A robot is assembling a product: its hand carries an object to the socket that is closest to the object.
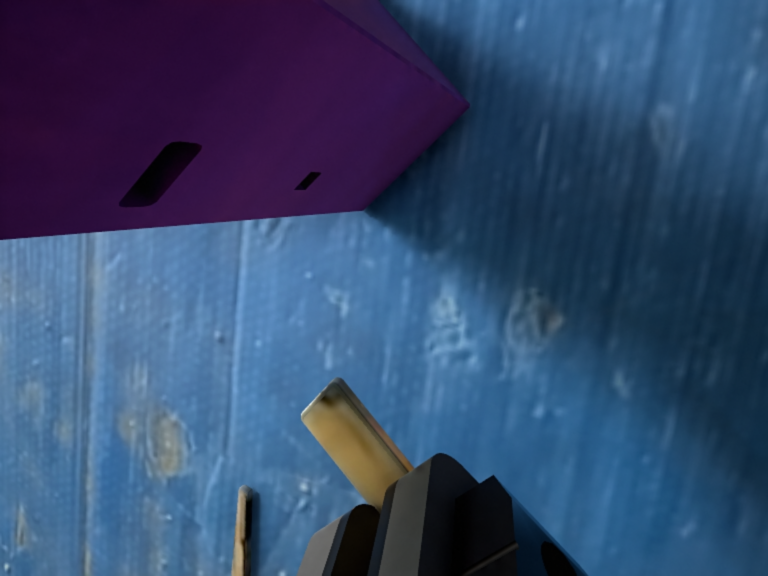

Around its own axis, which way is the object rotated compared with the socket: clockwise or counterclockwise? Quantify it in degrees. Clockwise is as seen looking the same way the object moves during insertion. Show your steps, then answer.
Across its leading end, its midline runs from [296, 408] to [337, 376]
Matched to the socket, that would run from [296, 408] to [336, 376]
So it's rolled about 2° clockwise
So: 2 deg clockwise
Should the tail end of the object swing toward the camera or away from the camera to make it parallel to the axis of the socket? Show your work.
If it were straight, the object would be seen about 88° from end-on
It's seen about 92° from end-on
Its tail end leans 92 - 88 = 4° away from the camera, so its leading end points toward the camera
So: toward
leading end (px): [316, 392]
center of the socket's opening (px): [160, 175]
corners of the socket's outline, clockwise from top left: [170, 140], [205, 144], [152, 206], [114, 207]
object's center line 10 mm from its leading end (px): [368, 457]
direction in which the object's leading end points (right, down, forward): [-0.63, -0.78, 0.02]
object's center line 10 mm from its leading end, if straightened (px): [369, 458]
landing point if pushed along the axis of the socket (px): [154, 189]
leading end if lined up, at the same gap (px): [327, 382]
